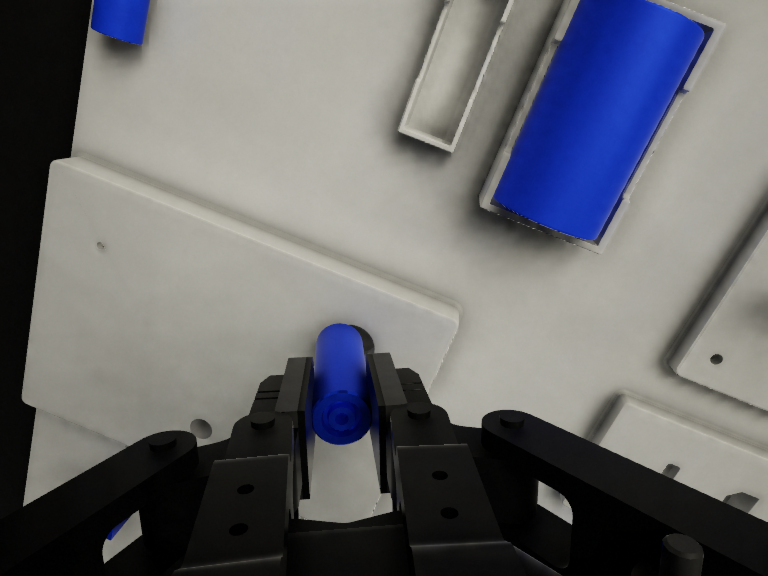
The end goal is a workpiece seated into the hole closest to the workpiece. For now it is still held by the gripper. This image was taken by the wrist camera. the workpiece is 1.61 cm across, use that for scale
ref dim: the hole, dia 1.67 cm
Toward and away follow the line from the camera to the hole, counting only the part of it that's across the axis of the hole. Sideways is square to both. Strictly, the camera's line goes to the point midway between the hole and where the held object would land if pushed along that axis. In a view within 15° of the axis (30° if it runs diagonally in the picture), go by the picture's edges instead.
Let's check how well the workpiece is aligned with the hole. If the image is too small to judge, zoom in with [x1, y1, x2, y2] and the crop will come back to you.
[210, 250, 380, 420]
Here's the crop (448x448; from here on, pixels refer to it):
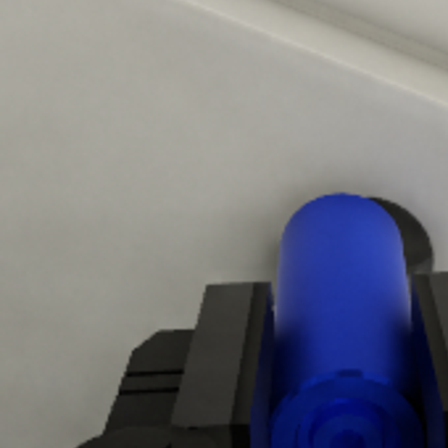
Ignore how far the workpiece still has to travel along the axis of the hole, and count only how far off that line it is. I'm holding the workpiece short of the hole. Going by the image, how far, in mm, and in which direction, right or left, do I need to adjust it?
3.9 mm, right
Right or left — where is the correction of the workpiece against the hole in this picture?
Right
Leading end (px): [341, 249]
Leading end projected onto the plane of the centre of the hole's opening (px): [346, 239]
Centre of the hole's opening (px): [370, 255]
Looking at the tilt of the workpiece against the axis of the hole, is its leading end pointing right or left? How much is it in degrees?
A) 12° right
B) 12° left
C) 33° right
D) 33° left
B
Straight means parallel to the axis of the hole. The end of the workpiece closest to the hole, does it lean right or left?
It leans left.
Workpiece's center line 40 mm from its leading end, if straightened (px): [254, 410]
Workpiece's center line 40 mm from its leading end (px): [346, 399]
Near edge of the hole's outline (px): [396, 205]
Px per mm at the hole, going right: 7.5
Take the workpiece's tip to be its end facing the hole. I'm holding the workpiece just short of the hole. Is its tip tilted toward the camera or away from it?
Away from the camera.
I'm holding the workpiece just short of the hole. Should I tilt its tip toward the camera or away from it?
Toward the camera.
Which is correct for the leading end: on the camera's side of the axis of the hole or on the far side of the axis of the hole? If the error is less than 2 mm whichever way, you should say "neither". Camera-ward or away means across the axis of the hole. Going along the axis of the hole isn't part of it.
neither
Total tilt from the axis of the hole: 14°
